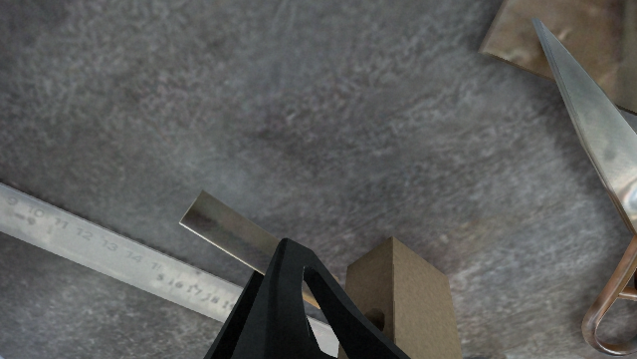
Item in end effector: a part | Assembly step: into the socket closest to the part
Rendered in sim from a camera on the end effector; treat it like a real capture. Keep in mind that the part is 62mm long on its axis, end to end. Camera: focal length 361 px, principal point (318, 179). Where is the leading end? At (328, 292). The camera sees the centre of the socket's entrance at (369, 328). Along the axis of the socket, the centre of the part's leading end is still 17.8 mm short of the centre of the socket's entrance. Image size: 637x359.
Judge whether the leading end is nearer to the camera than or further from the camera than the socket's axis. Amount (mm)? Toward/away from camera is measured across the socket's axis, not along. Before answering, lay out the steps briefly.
Leading end at (328, 292), socket at (369, 328)
Gap along the axis ≈ 17.8 mm
Pushed straight in, it lands at (361, 314)
Its miss has a component of 13.6 px further from the camera
Scale that way ≈ 1.46 px/mm
Offset = 13.6 / 1.46 = 9.3 mm
Answer: 9.3 mm further
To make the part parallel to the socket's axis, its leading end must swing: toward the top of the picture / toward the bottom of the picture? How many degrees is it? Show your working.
Leading end at (328, 292)
50 mm back along its center line: (220, 225)
If it were straight, that would be at (221, 223)
The difference has a component of 1.9 px toward the bottom of the picture
At about 2.9 px/mm, that's 1.9 / 2.9 = 0.7 mm
Its rear end leans asin(0.7 / 50) = 1° that way, so its leading end points toward the top of the picture
Answer: 1° down
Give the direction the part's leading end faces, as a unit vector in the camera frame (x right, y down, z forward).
[0.78, 0.57, 0.27]
